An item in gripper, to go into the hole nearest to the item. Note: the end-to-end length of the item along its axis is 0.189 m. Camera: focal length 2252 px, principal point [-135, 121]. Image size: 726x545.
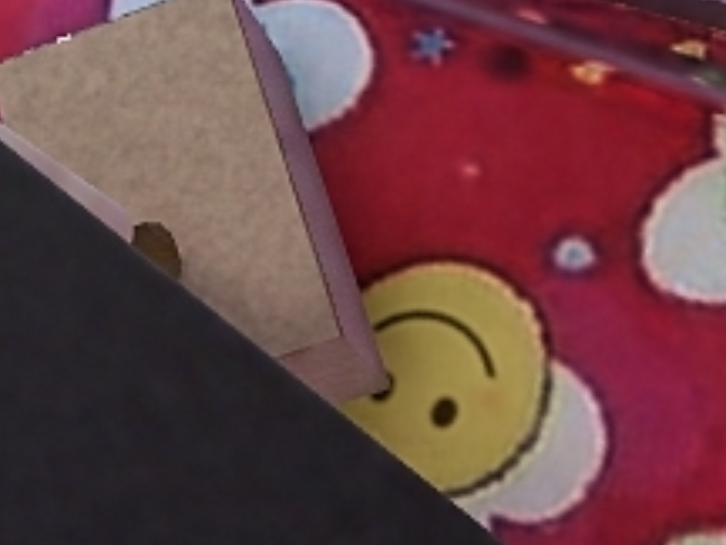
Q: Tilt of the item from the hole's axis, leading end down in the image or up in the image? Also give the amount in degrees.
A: Unclear from this view: probably between 41° up and 9° down. A closer look or another angle would help.

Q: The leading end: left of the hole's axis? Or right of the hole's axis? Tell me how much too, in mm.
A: 3.3 mm right

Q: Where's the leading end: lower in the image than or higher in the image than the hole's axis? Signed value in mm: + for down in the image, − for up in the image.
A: +2.9

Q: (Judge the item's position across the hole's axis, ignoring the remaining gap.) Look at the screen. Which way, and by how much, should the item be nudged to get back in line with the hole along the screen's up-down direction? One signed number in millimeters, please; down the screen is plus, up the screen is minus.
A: -2.9 mm

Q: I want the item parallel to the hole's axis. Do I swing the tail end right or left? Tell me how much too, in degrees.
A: Can't tell exactly from this view: somewhere between 15° left and 35° right. I'd look again from closer, or from another side.

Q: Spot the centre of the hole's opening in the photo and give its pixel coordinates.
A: [141, 262]

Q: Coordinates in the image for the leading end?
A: [108, 231]

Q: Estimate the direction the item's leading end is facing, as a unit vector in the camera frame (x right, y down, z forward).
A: [0.35, 0.21, 0.91]

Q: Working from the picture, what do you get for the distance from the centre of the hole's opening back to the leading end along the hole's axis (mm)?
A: 24.0

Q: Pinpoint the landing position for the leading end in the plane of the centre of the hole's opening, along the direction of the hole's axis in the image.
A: [173, 287]

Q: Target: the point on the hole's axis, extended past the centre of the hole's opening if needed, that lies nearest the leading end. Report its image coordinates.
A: [74, 204]
